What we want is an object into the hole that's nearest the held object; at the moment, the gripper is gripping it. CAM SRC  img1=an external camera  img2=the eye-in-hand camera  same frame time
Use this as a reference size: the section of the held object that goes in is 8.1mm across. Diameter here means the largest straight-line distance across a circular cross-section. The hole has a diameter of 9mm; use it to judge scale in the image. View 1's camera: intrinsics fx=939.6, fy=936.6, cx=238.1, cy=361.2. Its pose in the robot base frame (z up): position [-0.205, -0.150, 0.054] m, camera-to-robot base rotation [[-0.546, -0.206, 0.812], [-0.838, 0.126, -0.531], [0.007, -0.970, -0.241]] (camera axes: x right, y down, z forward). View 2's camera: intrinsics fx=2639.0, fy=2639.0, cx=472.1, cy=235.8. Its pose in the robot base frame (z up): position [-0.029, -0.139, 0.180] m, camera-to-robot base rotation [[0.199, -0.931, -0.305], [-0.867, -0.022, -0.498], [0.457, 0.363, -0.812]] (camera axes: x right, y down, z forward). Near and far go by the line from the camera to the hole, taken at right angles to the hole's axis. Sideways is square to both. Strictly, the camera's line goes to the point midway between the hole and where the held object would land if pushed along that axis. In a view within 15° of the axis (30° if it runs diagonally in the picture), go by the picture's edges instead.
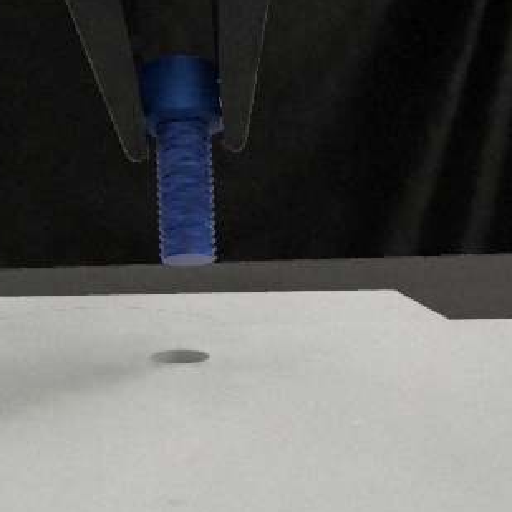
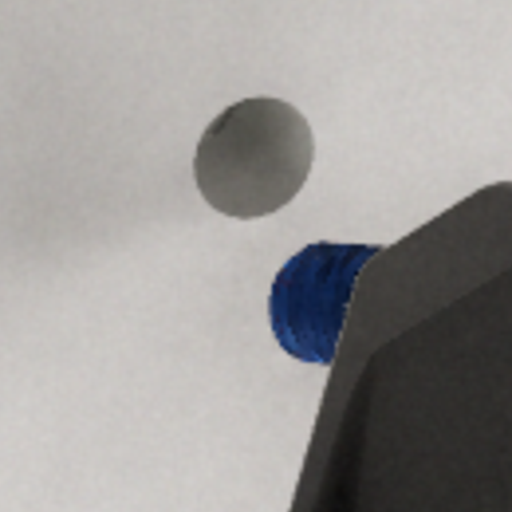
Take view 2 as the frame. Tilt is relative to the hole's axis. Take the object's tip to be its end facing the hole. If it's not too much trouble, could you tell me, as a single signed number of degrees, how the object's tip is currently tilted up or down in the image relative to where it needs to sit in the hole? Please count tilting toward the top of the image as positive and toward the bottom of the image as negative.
-21°

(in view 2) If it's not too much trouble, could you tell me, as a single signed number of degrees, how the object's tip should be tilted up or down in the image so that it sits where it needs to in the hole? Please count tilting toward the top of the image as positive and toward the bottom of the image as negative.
+21°

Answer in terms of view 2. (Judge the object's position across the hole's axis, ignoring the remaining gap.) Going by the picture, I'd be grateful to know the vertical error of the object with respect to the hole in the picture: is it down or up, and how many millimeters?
Down, 4.4 mm

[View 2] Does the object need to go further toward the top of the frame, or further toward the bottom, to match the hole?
Further toward the top
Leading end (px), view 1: (188, 260)
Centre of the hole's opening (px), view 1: (179, 355)
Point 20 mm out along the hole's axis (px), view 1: (178, 223)
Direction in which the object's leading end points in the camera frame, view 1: [0.05, 0.99, -0.12]
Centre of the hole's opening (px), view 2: (255, 158)
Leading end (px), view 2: (317, 302)
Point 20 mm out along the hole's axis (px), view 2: (376, 264)
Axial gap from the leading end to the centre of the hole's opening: 15.2 mm
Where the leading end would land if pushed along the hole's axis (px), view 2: (229, 220)
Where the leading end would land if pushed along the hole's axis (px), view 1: (188, 363)
